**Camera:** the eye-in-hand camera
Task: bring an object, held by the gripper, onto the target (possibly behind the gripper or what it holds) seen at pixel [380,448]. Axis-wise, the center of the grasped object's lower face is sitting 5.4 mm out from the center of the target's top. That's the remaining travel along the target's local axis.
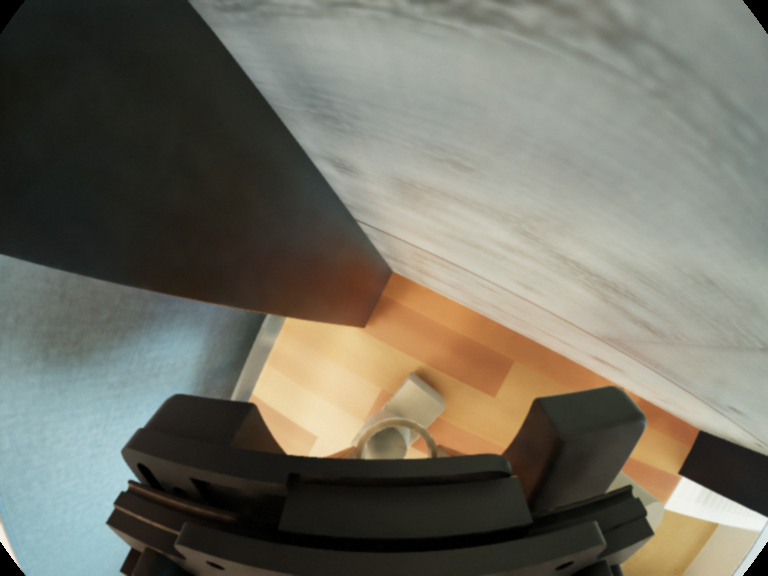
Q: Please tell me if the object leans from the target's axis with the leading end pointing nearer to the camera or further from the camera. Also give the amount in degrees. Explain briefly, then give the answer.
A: Leading end at [396, 454]
10 mm back along its center line: [396, 457]
If it were straight, that would be at [394, 462]
The difference has a component of 4.6 px nearer to the camera
At about 1.76 px/mm, that's 4.6 / 1.76 = 2.6 mm
Its tail end leans asin(2.6 / 10) = 15° that way, so its leading end points further from the camera
=> 15° further
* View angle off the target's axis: 25°
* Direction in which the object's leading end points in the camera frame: [0.04, 0.34, 0.94]
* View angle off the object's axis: 10°
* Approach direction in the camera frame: [0.14, 0.10, 0.98]
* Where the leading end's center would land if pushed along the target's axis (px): [397, 450]
